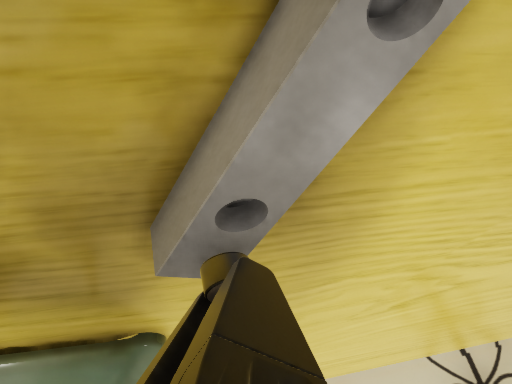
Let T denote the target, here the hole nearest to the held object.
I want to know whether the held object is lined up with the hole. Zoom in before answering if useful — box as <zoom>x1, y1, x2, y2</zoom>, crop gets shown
<zoom>130, 160, 290, 320</zoom>
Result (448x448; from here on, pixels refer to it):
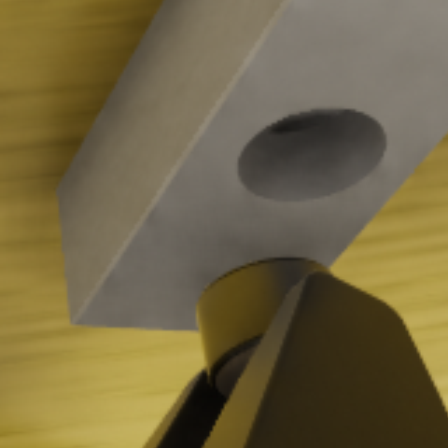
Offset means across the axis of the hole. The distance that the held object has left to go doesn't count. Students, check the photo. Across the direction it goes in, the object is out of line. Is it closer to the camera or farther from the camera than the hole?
Farther
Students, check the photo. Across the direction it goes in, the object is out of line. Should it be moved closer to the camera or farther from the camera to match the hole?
Closer
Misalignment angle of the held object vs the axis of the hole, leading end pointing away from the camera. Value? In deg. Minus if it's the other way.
0
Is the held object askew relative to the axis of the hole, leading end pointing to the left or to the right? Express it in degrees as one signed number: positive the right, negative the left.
-1
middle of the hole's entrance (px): (312, 157)
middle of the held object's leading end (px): (265, 293)
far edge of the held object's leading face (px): (275, 325)
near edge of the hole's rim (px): (304, 111)
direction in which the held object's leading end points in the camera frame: [-0.24, -0.76, 0.61]
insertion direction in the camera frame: [-0.23, -0.76, 0.61]
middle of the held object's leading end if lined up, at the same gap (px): (330, 223)
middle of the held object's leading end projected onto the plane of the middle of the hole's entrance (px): (251, 228)
